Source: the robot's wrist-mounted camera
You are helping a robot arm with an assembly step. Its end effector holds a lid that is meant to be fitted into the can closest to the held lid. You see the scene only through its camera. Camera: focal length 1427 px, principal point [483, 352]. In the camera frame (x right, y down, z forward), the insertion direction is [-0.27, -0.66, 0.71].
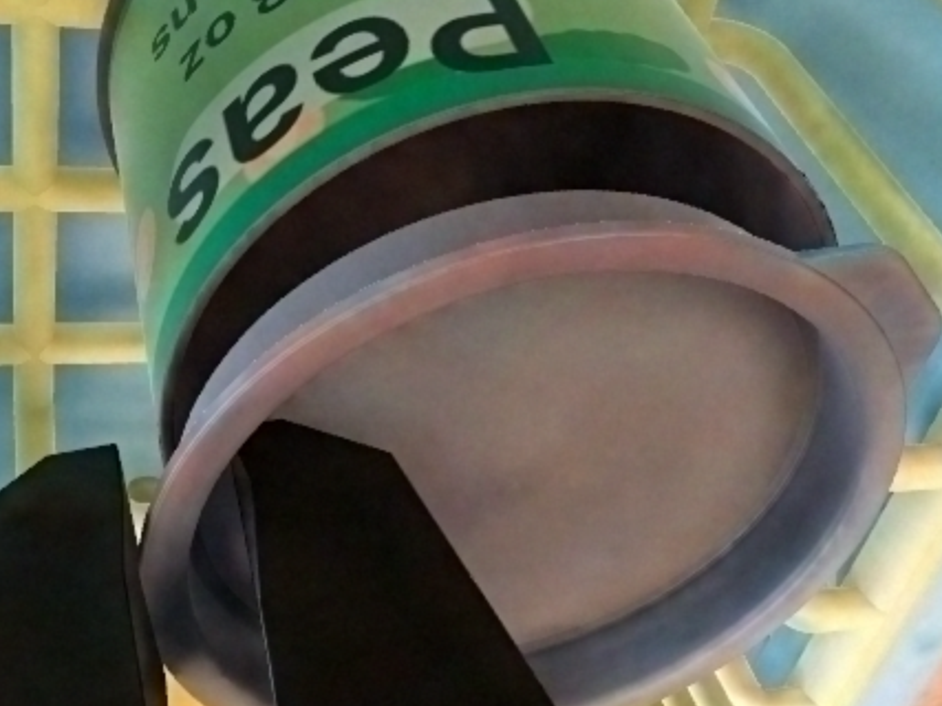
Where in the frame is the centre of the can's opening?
[515, 392]
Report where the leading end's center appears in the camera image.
[508, 454]
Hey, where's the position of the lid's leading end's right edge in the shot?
[817, 335]
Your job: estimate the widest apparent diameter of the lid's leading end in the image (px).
669 px
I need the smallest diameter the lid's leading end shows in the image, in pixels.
429 px
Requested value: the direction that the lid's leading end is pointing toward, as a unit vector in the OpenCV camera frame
[-0.25, -0.68, 0.69]
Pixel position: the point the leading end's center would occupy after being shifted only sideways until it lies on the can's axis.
[531, 431]
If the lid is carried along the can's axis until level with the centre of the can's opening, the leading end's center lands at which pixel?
[492, 414]
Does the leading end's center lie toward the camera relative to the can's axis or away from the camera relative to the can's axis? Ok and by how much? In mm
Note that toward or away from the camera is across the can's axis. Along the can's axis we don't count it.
away, 1.6 mm
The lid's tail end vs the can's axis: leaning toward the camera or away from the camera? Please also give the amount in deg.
away, 1°
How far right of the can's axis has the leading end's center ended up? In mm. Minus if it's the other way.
-2.7
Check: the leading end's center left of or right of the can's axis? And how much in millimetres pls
left, 2.7 mm
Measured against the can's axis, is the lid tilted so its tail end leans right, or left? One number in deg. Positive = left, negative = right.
1
